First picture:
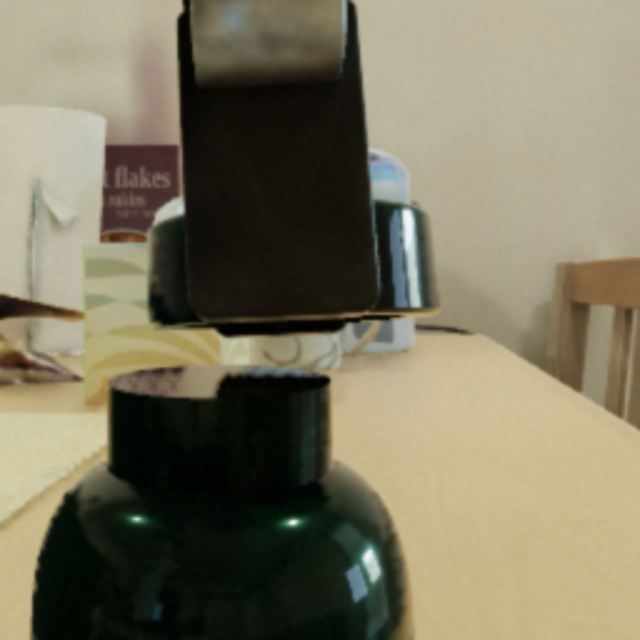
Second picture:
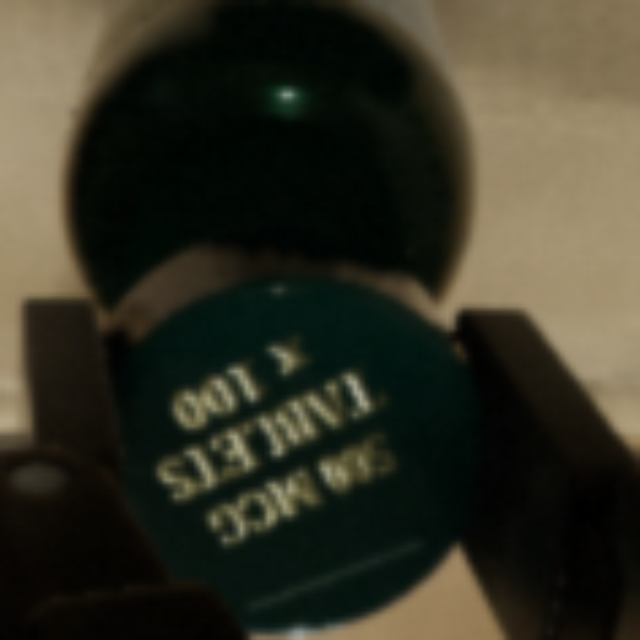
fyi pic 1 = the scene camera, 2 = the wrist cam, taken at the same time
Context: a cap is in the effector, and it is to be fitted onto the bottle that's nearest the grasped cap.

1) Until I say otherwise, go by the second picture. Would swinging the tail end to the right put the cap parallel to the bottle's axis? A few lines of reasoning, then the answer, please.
Leading end at [269, 406]
10 mm back along its center line: [282, 451]
If it were straight, that would be at [269, 454]
The difference has a component of 12.4 px to the right
At about 10.22 px/mm, that's 12.4 / 10.22 = 1.2 mm
Its tail end leans asin(1.2 / 10) = 7° that way, so its leading end points to the left
Final answer: No

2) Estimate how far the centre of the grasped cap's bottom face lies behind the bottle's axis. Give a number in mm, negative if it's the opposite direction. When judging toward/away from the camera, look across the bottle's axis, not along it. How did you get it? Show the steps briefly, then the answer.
The second picture: leading end at [269, 406], bottle at [265, 286]
The first picture: leading end at [292, 322], bottle at [218, 379]
Let g be the gap along the axis, d the offset away from the second picture's camera, and s the offset to the right in the second picture
s ≈ 0.5 mm
In the second picture it looks 12.6 mm out along the axis: 0.4 g + 0.91 d = 12.6
In the first picture it looks 7.6 mm out along the axis: 0.99 g + 0.01 d + 0.14 s = 7.6
Solving: g = 7.5 mm, d = 10.5 mm
Final answer: +10.5

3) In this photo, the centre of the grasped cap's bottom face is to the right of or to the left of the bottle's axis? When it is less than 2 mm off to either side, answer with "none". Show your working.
Leading end at [269, 406], bottle at [265, 286]
Gap along the axis ≈ 7.6 mm
Pushed straight on, it lands at [269, 373]
Its miss has a component of 4.3 px to the right
Scale that way ≈ 9.42 px/mm
Offset = 4.3 / 9.42 = 0.5 mm
Final answer: none

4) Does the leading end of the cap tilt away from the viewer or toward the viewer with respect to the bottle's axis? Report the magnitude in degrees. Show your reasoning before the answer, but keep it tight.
Leading end at [269, 406]
10 mm back along its center line: [282, 451]
If it were straight, that would be at [269, 454]
The difference has a component of 2.7 px toward the viewer
At about 8.82 px/mm, that's 2.7 / 8.82 = 0.3 mm
Its tail end leans asin(0.3 / 10) = 2° that way, so its leading end points away from the viewer
Final answer: 2° away
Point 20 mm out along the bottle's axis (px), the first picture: [216, 232]
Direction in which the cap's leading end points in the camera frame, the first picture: [0.04, 0.98, -0.19]
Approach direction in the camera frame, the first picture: [0.01, 1.00, -0.07]
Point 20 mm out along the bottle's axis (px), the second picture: [265, 371]
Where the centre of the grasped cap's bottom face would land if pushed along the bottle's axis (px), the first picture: [293, 377]
